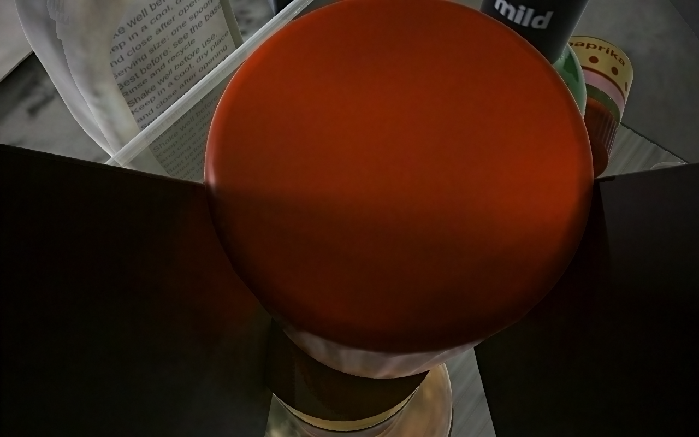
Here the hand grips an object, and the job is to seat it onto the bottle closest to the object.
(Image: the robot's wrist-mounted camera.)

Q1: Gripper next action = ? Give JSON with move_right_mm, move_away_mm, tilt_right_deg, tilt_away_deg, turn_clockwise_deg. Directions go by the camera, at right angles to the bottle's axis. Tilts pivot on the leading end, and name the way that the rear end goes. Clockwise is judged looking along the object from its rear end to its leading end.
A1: {"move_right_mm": -3.5, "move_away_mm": -4.9, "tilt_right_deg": -1, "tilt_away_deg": 5, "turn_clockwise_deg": 0}
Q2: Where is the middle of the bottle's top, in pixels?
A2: x=343, y=315
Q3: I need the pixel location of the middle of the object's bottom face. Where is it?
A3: x=380, y=249
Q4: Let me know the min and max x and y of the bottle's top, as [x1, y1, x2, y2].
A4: [244, 224, 442, 420]
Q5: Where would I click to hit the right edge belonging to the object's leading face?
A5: x=505, y=255
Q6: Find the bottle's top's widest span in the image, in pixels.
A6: 199 px
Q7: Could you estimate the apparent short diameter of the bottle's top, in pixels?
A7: 195 px
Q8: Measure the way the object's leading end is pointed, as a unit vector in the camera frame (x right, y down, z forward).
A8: [0.00, 0.33, 0.94]
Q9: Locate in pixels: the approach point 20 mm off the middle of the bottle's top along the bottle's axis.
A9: x=337, y=244
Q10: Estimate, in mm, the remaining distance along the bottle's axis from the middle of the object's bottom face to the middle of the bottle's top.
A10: Can't tell exactly from nearly end-on: about 0 to 9 mm. A look from the side would settle it.
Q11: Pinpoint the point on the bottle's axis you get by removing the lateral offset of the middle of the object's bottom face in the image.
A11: x=341, y=298
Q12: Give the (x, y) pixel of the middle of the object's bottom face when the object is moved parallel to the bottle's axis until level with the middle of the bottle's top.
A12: x=378, y=271
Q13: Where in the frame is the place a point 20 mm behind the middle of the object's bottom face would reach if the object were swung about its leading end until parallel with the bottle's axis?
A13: x=395, y=135
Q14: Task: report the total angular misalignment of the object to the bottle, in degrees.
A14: 5°
